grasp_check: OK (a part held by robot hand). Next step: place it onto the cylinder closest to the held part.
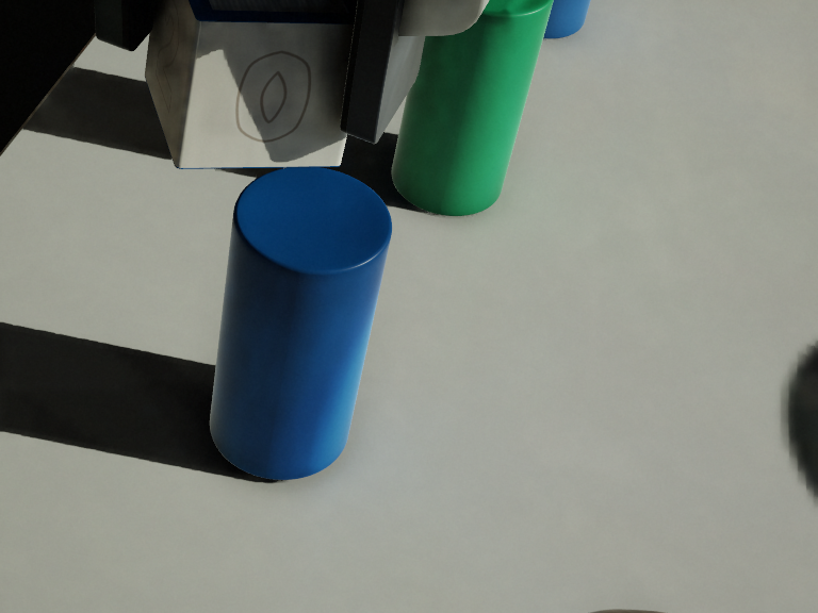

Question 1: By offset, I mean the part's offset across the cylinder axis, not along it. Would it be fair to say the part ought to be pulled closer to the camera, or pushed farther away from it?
pulled
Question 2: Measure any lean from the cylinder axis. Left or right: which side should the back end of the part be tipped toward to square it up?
Left
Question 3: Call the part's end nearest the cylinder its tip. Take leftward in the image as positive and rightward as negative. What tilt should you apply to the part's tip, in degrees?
-3°
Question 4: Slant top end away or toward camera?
toward
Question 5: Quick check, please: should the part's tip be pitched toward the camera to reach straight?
No
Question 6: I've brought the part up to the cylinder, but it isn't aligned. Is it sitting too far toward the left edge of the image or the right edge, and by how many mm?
The left edge, 15.3 mm
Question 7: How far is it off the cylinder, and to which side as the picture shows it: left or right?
15.3 mm to the left
